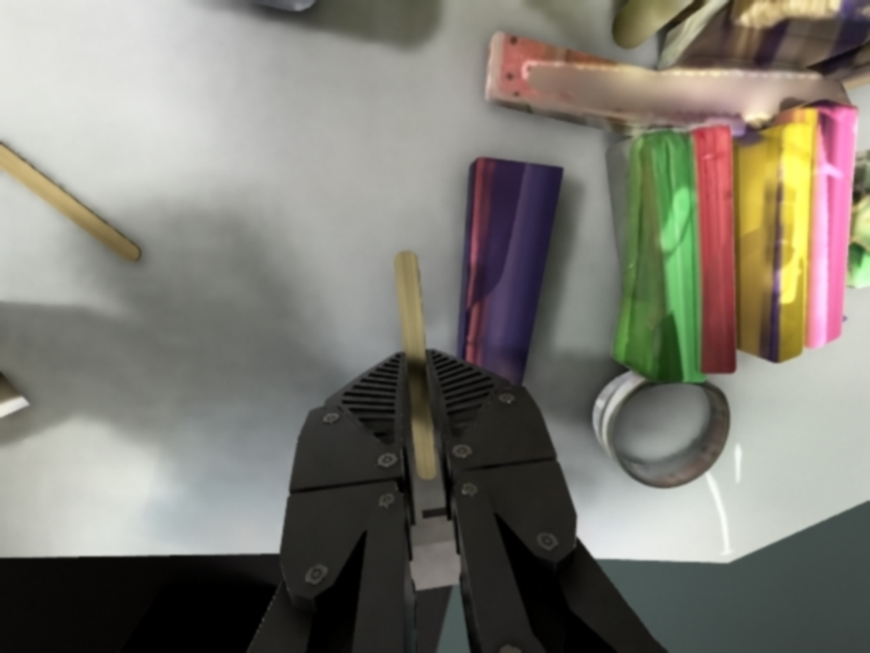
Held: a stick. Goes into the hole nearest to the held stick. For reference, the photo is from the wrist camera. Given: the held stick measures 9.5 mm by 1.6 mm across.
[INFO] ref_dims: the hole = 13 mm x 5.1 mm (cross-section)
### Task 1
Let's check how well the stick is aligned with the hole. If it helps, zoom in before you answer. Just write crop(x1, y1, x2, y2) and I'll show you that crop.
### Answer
crop(360, 410, 500, 550)
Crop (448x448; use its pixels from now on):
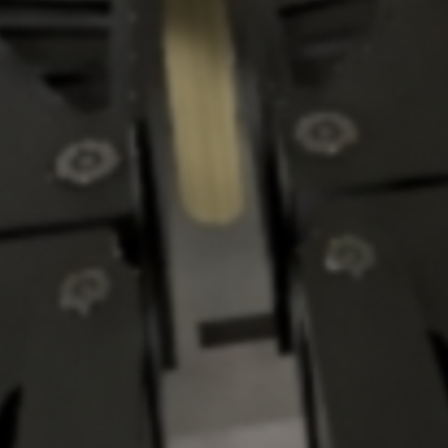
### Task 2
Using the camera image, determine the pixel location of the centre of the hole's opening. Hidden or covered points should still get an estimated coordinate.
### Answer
(237, 330)
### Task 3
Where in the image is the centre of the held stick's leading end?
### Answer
(215, 219)
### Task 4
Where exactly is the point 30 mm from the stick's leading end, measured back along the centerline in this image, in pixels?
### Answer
(198, 53)
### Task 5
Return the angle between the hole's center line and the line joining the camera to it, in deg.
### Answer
43 deg
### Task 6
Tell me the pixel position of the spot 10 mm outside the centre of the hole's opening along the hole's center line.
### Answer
(232, 280)
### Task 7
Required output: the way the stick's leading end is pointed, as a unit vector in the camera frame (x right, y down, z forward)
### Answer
[0.07, 0.95, 0.31]
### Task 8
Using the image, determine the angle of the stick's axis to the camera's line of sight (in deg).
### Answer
47 deg
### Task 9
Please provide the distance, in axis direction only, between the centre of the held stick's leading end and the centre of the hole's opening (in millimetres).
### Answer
21.7 mm
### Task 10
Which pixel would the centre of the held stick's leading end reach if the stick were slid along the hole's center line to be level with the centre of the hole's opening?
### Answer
(227, 329)
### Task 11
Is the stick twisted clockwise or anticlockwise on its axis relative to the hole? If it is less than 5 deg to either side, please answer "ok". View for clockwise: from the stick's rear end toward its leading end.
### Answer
Clockwise
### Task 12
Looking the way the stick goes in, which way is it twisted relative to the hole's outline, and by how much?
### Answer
Clockwise, 14°
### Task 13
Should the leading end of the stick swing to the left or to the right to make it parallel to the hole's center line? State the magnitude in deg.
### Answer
Right, 1 deg
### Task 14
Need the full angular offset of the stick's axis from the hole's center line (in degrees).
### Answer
1 deg
